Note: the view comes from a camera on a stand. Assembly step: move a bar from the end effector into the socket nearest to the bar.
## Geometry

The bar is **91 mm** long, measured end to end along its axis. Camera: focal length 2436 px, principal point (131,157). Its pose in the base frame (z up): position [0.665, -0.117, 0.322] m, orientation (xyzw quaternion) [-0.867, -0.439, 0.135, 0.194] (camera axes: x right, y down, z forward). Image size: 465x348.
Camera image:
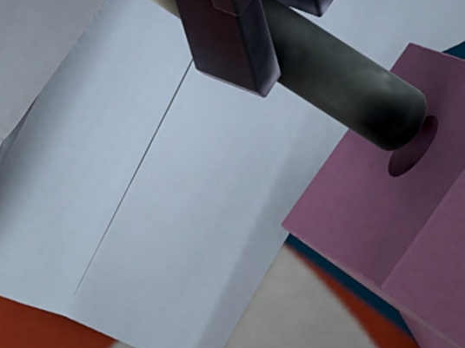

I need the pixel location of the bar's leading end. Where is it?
(418,131)
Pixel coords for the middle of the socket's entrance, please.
(412,146)
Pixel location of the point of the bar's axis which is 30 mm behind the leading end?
(304,58)
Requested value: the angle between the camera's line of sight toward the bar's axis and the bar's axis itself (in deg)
89°
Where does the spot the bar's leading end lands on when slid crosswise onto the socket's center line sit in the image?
(409,143)
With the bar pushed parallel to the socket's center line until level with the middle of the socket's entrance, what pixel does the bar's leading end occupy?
(422,134)
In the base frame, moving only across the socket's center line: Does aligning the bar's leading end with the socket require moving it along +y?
no
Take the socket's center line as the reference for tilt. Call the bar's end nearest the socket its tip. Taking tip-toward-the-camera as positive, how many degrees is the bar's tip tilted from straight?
20 degrees
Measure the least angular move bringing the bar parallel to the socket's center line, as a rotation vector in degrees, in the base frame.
[-6, 19, 5]
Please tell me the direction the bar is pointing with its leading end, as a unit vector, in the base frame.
[0.90, 0.37, -0.23]
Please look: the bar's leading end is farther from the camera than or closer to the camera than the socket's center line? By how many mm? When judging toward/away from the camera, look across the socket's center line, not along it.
0 mm
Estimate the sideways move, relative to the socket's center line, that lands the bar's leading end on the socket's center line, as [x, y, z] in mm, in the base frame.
[0.5, -2.9, -1.5]
